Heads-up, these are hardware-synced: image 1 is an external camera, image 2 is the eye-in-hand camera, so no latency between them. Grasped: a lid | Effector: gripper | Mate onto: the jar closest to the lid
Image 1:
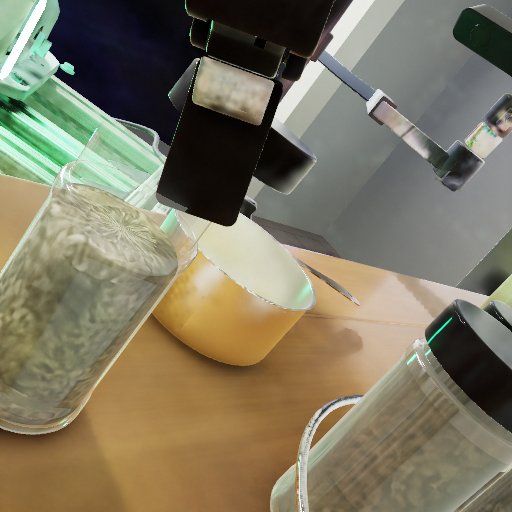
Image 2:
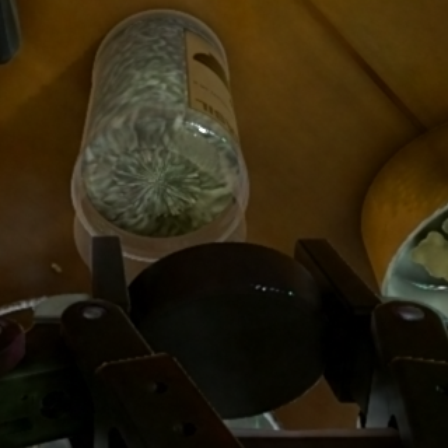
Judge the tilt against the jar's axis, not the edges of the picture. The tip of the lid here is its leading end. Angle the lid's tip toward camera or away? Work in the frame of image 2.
away

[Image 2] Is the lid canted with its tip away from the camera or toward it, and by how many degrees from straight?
Tip toward the camera, 3.7°

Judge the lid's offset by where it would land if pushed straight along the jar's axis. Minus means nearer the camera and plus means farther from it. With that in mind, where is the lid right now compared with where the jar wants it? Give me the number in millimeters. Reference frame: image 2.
+13.1 mm

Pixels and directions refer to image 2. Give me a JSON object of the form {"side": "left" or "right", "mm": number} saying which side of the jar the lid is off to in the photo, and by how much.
{"side": "right", "mm": 12.4}

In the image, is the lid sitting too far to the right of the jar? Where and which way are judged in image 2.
Yes

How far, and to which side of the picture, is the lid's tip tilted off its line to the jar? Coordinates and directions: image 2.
4.4° to the left

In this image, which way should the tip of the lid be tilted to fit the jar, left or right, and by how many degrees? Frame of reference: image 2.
Right, 4.4 degrees
